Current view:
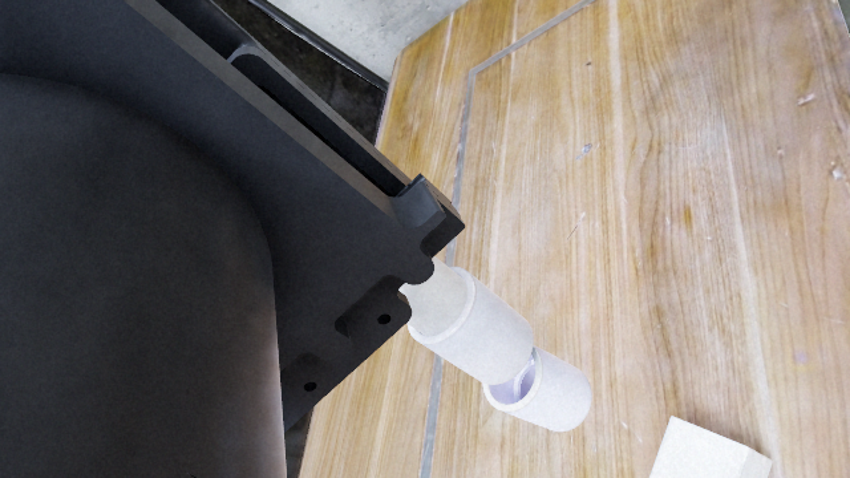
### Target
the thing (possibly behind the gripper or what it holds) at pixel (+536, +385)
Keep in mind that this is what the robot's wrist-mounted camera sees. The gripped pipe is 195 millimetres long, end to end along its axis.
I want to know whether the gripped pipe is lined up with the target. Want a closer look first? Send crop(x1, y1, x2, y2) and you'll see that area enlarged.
crop(330, 198, 610, 478)
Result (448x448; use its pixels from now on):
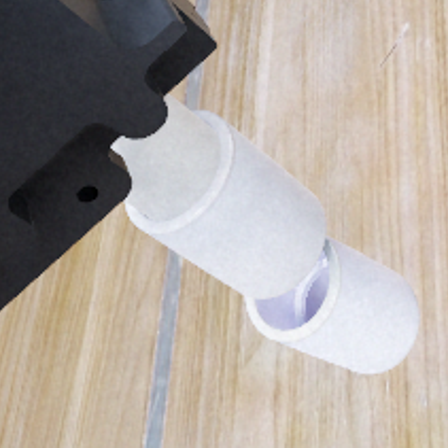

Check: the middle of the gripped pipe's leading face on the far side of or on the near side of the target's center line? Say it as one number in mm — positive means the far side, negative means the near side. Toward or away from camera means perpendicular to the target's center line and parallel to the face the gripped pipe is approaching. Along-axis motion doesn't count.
-4.4

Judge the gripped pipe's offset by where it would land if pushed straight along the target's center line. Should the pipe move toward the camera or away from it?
away

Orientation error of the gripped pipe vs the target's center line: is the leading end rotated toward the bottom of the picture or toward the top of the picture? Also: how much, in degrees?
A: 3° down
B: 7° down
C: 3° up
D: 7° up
B

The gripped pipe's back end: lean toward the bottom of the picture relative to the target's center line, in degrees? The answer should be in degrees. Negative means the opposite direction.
-7

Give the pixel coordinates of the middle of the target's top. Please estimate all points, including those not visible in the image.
(330, 300)

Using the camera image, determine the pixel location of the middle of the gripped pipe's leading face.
(274, 240)

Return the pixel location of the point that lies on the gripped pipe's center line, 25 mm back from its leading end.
(219, 201)

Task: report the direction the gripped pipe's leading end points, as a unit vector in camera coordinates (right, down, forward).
[0.64, 0.52, 0.57]

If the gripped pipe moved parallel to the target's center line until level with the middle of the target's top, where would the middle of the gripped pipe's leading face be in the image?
(352, 278)

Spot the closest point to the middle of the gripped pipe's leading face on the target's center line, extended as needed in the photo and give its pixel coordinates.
(250, 264)
